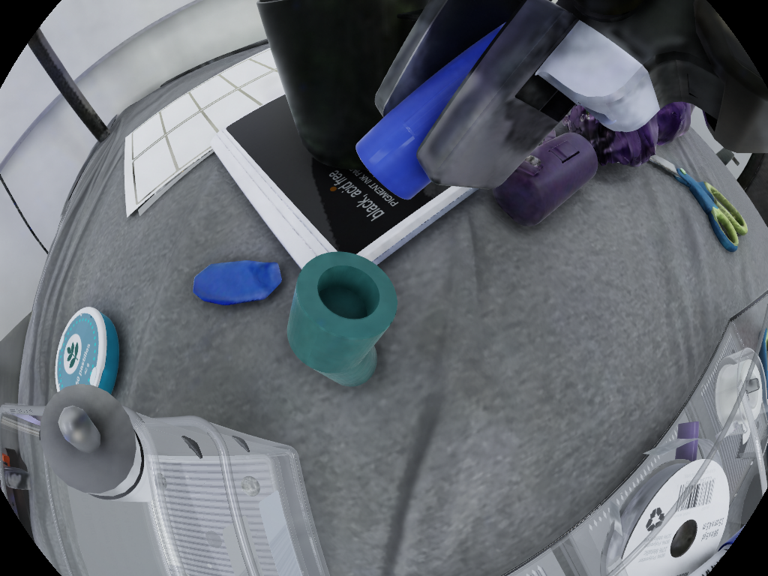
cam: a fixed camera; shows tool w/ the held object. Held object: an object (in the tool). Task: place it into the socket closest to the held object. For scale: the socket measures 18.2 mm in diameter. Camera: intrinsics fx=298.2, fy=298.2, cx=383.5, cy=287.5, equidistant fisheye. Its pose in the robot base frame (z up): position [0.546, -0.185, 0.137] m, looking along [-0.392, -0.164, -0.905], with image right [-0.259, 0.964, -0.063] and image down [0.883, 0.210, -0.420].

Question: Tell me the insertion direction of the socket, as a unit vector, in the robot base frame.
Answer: [0.31, -0.35, -0.88]
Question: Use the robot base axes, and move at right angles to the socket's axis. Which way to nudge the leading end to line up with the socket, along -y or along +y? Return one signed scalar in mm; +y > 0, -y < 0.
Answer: 4.6
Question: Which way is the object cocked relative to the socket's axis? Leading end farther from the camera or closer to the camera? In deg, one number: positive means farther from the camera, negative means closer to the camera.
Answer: -12.0
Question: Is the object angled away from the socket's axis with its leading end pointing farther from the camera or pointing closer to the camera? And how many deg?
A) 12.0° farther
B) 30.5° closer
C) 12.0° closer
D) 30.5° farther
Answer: C
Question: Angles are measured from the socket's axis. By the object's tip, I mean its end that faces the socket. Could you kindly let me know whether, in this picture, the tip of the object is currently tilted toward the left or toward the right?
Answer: The tip is tilted toward the left.
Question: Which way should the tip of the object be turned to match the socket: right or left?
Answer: Right
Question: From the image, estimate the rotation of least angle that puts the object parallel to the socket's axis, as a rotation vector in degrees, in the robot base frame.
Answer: [21, 12, 3]
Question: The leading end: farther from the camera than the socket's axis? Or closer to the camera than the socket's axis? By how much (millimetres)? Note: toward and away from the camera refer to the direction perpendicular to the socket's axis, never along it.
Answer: Farther, 6.8 mm
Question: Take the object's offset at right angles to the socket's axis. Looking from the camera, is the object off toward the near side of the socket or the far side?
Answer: Far side
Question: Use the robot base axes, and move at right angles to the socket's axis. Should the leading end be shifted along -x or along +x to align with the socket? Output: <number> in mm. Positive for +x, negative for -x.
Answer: 6.8
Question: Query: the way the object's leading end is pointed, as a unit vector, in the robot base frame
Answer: [0.44, -0.65, -0.62]
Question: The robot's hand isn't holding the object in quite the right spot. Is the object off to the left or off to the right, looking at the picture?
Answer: It's off to the left.
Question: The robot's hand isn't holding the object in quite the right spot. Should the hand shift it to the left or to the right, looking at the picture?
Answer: It should shift it to the right.
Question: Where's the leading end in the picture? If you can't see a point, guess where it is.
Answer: (384, 171)
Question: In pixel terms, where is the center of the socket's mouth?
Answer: (349, 290)
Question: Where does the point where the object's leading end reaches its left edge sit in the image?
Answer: (356, 144)
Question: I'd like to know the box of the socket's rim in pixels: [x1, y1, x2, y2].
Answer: [317, 265, 379, 319]
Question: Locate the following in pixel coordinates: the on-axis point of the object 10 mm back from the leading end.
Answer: (417, 140)
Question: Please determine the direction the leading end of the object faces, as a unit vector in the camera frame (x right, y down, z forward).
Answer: [-0.70, 0.51, 0.50]
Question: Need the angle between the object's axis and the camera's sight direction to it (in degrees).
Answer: 74.8°
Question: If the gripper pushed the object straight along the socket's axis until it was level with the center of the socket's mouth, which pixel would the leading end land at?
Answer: (342, 267)
